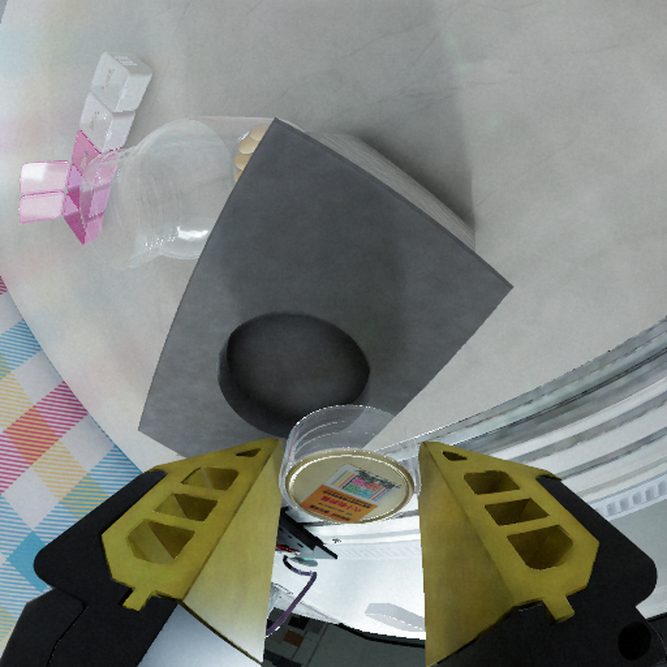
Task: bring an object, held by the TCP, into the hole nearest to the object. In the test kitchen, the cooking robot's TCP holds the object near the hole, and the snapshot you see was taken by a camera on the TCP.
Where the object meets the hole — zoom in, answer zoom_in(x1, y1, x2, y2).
zoom_in(100, 260, 470, 630)
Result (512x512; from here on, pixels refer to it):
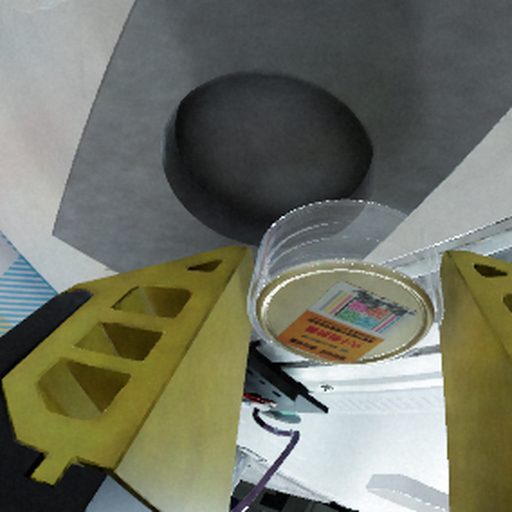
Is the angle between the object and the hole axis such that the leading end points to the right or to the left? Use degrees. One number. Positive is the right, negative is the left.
2
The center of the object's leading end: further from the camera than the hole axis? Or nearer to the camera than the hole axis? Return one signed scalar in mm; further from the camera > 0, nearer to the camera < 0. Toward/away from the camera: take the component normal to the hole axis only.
21.5
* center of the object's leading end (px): (347, 267)
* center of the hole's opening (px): (265, 171)
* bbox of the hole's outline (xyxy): [161, 71, 375, 248]
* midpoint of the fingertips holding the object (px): (346, 266)
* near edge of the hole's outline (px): (269, 71)
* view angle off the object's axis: 48 degrees
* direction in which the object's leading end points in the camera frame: [0.08, -0.46, 0.89]
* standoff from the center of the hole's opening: 3.1 mm
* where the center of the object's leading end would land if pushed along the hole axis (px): (347, 256)
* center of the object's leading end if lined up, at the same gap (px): (263, 181)
